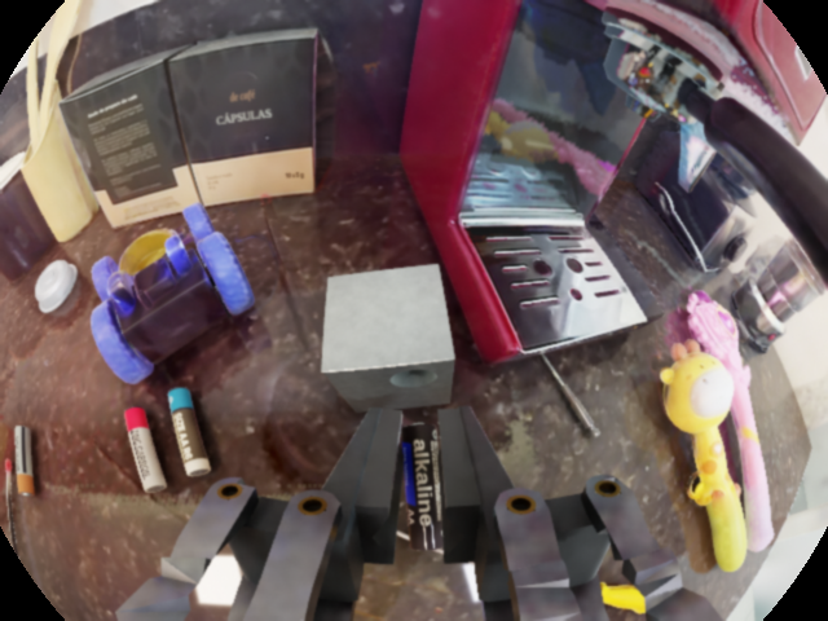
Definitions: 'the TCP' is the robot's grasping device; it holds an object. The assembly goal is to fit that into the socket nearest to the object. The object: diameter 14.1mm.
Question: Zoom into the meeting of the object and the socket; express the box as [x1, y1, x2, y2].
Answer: [300, 330, 520, 550]
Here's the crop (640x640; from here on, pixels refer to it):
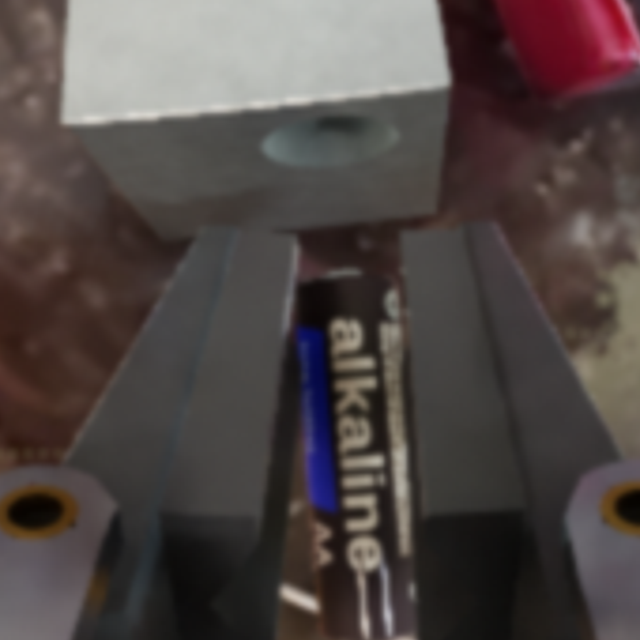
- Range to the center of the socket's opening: 13.7 cm
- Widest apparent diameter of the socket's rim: 135 px
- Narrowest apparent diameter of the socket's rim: 49 px
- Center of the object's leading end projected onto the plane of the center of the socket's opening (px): [331, 142]
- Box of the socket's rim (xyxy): [262, 116, 397, 166]
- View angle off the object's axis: 81°
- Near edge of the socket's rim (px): [327, 116]
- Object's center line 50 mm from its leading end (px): [375, 630]
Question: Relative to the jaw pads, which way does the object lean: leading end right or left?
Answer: Left
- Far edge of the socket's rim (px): [332, 166]
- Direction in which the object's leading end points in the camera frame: [-0.08, -0.87, 0.49]
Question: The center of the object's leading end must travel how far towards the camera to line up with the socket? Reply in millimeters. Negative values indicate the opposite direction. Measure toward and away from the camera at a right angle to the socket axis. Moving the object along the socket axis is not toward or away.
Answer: 0
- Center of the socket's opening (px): [329, 143]
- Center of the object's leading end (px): [343, 272]
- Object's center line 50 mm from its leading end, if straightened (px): [380, 635]
